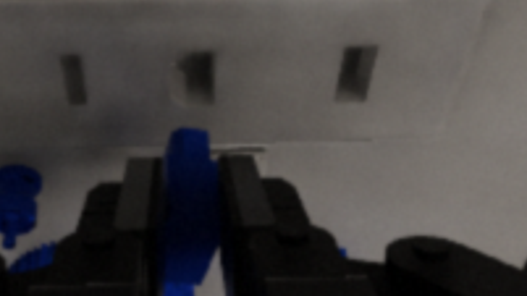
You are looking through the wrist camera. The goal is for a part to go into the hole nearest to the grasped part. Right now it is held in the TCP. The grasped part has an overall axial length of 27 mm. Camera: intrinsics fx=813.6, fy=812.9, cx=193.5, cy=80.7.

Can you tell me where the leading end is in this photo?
(182, 153)
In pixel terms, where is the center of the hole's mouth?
(193, 81)
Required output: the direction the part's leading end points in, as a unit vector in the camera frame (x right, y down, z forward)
[-0.04, -0.68, 0.74]
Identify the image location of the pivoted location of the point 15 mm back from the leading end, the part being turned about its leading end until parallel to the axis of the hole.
(184, 210)
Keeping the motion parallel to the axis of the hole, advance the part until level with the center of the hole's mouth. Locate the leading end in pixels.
(180, 102)
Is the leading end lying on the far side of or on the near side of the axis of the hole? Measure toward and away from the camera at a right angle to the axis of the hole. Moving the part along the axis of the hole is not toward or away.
far side
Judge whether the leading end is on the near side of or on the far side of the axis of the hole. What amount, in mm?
7.4 mm to the far side
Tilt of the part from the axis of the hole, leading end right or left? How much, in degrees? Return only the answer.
0°
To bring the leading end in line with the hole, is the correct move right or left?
right
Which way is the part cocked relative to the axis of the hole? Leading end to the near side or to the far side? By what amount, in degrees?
5° to the far side
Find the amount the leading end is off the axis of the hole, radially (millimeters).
8.1
